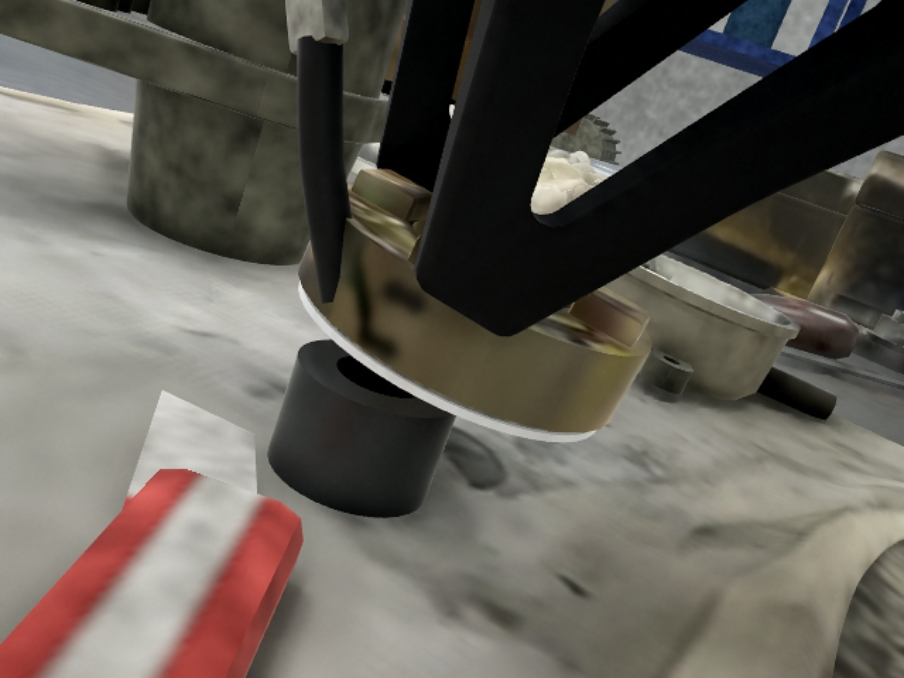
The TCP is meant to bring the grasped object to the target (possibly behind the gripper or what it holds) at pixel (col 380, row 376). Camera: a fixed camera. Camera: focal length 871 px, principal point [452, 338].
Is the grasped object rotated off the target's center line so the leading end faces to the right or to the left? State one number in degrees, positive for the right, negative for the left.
-6
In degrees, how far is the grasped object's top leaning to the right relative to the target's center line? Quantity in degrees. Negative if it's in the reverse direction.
6
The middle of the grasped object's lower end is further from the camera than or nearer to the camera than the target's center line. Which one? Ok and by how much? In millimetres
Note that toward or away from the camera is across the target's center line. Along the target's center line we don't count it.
7 mm further
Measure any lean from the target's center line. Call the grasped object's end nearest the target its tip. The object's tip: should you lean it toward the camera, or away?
toward
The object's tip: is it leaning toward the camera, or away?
away
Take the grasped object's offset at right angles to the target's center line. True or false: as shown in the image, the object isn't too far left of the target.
True
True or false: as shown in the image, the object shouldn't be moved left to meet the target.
False
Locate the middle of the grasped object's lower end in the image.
[453, 345]
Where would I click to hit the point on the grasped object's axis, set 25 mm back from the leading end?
[524, 204]
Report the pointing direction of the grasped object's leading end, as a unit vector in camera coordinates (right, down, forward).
[-0.43, 0.85, 0.31]
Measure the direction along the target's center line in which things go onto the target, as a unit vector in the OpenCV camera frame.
[-0.33, 0.90, 0.28]
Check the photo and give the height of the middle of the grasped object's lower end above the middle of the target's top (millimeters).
6
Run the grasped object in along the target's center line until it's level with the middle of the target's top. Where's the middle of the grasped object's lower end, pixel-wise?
[440, 381]
